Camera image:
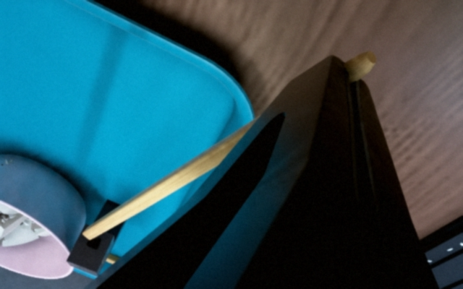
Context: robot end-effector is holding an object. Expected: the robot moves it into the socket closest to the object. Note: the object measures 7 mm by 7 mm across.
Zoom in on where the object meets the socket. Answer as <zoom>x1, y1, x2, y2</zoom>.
<zoom>30, 180, 130, 280</zoom>
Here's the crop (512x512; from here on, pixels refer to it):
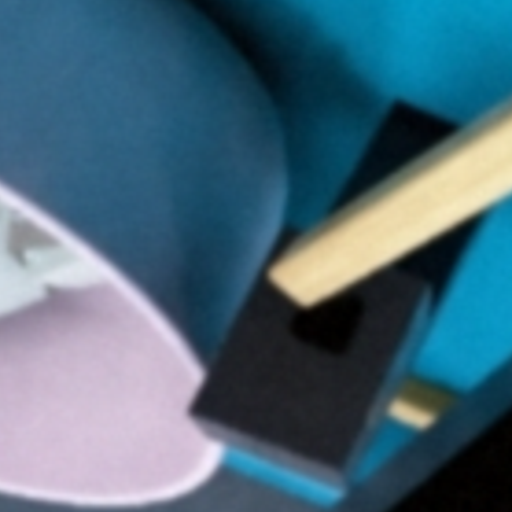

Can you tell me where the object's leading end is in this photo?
(303, 271)

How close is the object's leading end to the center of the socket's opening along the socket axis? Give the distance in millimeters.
Unclear when looking along the axis: roughly 0 to 13 mm. A look from the side would help.

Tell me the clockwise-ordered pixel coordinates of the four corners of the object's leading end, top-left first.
(301, 233), (343, 267), (306, 310), (263, 275)

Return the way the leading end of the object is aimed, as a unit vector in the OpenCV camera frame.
[-0.50, 0.31, 0.81]

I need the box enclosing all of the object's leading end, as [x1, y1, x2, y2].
[263, 233, 343, 310]

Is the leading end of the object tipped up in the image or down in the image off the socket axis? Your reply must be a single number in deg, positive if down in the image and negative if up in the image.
-1

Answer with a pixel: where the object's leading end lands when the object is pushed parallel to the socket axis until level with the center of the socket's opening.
(305, 277)

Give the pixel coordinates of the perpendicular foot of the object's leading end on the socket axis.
(326, 311)

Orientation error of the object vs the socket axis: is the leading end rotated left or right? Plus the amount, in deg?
14 deg left

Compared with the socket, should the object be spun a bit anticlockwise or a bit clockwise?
anticlockwise

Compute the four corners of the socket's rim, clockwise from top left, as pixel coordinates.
(313, 278), (368, 300), (341, 356), (285, 334)

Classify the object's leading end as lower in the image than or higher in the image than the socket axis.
higher

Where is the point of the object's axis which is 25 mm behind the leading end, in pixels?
(347, 244)

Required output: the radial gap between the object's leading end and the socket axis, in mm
6.0
